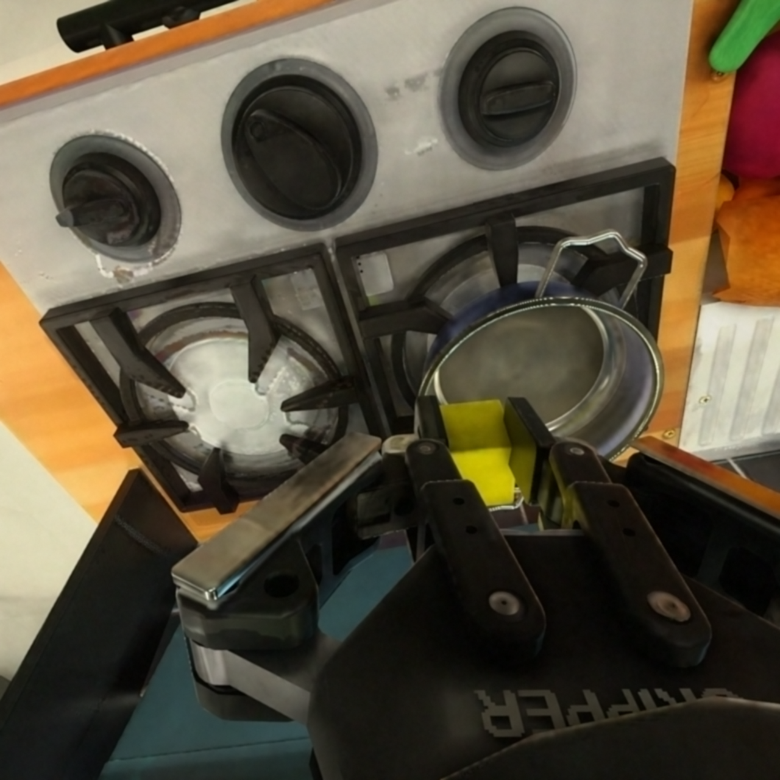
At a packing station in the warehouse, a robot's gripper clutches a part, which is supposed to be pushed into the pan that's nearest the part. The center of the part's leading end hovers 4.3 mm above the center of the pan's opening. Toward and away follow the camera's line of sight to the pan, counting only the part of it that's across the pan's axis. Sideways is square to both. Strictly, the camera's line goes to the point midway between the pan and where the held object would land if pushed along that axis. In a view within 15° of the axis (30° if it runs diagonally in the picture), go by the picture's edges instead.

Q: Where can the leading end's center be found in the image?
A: (463, 430)
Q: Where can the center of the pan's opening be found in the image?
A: (537, 409)
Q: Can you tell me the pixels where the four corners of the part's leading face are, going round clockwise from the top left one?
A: (425, 405), (499, 398), (498, 453), (430, 460)
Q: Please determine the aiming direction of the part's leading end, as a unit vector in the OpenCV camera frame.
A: [-0.02, -0.56, 0.83]
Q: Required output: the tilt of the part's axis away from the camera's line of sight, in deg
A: 40.4°
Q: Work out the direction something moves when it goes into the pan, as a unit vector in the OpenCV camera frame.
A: [-0.01, -0.58, 0.81]
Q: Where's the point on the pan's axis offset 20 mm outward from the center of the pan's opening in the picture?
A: (551, 442)
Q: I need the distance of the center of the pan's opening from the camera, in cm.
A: 20.2 cm
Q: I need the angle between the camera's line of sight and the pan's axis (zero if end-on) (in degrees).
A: 41.7°
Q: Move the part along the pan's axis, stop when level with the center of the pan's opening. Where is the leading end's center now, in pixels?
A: (461, 424)
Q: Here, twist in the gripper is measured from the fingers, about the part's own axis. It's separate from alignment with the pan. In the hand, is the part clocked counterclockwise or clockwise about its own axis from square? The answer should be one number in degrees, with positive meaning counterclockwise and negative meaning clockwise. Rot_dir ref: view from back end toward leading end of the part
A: 7.6
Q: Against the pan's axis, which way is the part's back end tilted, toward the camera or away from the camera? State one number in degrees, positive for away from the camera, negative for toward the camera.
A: -1.2
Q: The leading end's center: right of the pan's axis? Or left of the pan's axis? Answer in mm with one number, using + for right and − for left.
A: -31.1
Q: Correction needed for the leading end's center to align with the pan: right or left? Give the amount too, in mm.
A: Right, 31.1 mm
